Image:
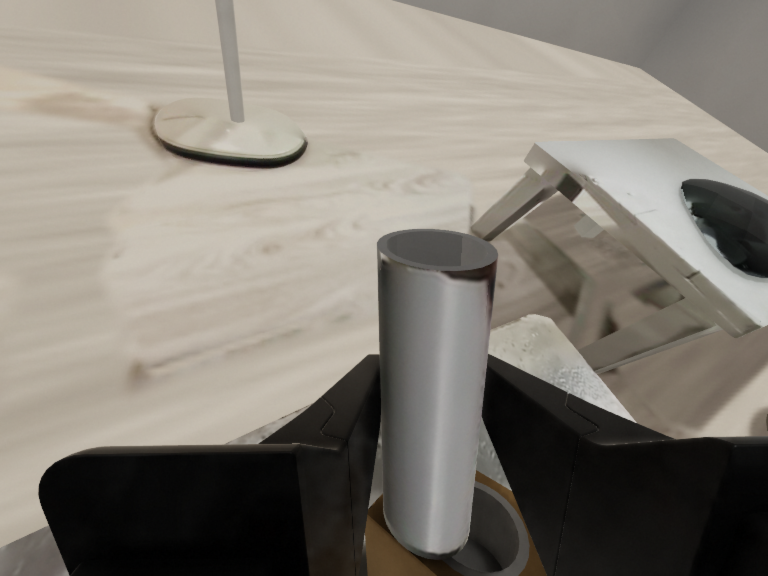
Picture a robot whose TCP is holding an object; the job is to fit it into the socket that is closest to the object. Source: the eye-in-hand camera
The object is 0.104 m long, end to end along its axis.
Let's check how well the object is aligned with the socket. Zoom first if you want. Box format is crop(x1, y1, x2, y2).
crop(190, 106, 660, 576)
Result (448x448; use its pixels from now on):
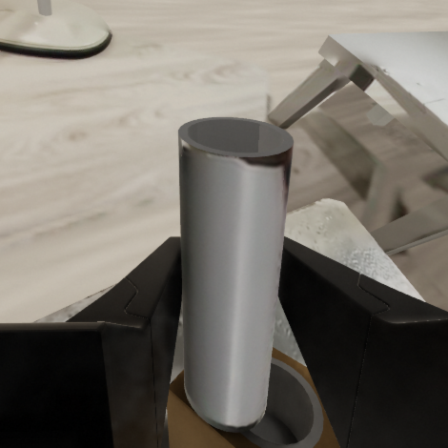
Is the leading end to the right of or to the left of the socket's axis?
left
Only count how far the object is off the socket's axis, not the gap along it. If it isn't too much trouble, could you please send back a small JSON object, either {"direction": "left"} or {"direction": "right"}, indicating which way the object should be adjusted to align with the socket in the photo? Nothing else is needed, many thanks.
{"direction": "right"}
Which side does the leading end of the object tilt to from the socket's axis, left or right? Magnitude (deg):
1 degree left
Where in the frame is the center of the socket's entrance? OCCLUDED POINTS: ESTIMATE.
[267, 396]
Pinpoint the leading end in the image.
[223, 390]
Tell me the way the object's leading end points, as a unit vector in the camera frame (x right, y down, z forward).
[0.02, 0.94, 0.33]
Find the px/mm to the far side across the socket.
2.6
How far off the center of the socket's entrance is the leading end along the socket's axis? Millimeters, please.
1.2 mm
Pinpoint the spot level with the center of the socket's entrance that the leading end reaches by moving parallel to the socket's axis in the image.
[223, 392]
